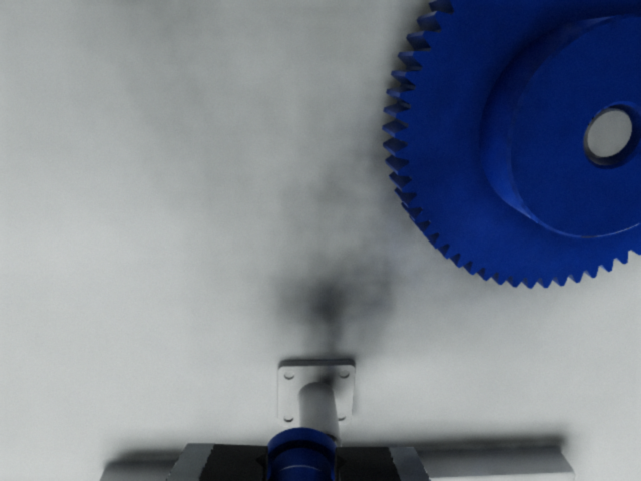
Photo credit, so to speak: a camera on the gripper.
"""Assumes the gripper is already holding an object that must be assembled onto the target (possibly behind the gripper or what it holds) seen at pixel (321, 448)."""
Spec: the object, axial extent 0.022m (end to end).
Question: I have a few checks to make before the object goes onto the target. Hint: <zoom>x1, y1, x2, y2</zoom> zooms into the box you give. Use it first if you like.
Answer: <zoom>220, 331, 370, 481</zoom>
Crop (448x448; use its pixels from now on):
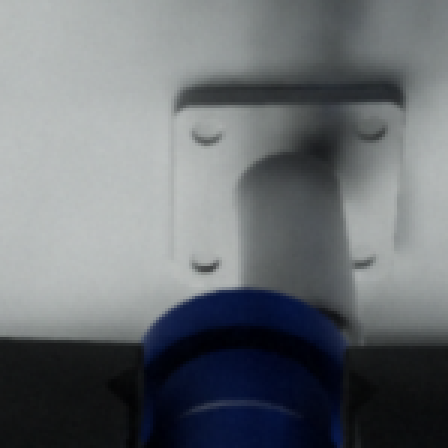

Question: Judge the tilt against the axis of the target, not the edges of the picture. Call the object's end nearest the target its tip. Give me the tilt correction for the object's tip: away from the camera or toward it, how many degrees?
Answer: Toward the camera, 2°

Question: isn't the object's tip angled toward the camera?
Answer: no

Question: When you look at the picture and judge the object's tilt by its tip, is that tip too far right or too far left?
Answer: The tip is too far right.

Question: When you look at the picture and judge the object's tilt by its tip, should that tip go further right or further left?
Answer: The tip should go further left.

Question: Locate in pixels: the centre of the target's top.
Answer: (303, 349)

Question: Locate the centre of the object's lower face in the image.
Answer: (244, 369)

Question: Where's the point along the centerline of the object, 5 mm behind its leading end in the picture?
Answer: (241, 432)

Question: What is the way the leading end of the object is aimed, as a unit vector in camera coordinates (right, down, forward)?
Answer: [-0.01, -0.35, 0.94]

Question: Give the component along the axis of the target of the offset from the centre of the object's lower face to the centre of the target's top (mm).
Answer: 1.4 mm

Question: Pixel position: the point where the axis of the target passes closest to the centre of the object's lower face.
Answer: (305, 366)

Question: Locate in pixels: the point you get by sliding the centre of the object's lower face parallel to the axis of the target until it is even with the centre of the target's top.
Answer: (243, 352)
